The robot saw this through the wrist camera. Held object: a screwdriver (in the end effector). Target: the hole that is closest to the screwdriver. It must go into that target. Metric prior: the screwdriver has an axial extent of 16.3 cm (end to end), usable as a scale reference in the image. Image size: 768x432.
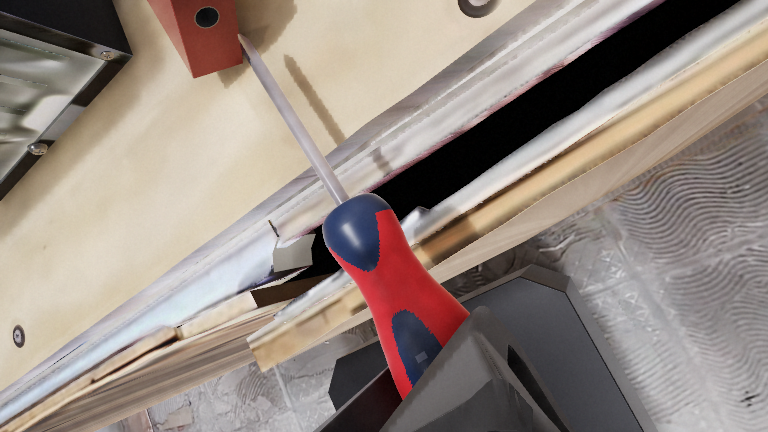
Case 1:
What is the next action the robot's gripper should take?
Shift the screwdriver 5.8 mm to the left and 3.7 mm toward the viewer. Then push it straight in.
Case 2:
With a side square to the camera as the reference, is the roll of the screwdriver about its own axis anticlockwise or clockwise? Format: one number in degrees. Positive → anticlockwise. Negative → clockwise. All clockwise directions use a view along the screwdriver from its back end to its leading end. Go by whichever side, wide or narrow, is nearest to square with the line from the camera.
-22
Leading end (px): (238, 34)
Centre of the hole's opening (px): (207, 17)
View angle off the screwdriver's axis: 47 degrees
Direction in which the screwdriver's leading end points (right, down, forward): [-0.53, -0.81, 0.25]
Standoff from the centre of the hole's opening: 8.9 mm
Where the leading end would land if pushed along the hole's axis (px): (227, 16)
